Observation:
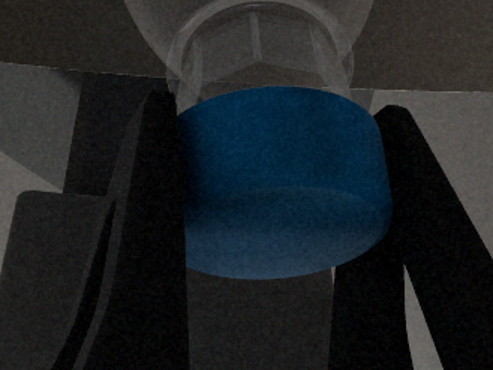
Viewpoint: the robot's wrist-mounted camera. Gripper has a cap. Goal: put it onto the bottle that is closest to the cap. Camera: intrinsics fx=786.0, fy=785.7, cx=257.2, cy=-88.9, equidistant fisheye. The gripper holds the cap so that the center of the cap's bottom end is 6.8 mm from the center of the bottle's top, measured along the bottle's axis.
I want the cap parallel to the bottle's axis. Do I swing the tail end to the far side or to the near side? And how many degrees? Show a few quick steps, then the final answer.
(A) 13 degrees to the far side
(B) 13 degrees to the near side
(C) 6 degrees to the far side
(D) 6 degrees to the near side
Leading end at (267, 150)
10 mm back along its center line: (273, 211)
If it were straight, that would be at (272, 202)
The difference has a component of 10.8 px to the far side
At about 4.7 px/mm, that's 10.8 / 4.7 = 2.3 mm
Its tail end leans asin(2.3 / 10) = 13° that way, so its leading end points to the near side
Final answer: B
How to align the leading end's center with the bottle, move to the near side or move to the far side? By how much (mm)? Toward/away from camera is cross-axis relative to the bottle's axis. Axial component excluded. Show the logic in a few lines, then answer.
Leading end at (267, 150), bottle at (265, 122)
Gap along the axis ≈ 6.8 mm
Pushed straight on, it lands at (264, 119)
Its miss has a component of 3.8 px to the near side
Scale that way ≈ 4.78 px/mm
Offset = 3.8 / 4.78 = 0.8 mm
Final answer: 0.8 mm to the far side
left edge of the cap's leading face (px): (155, 159)
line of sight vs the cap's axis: 58 degrees
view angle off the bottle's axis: 43 degrees
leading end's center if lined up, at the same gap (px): (269, 154)
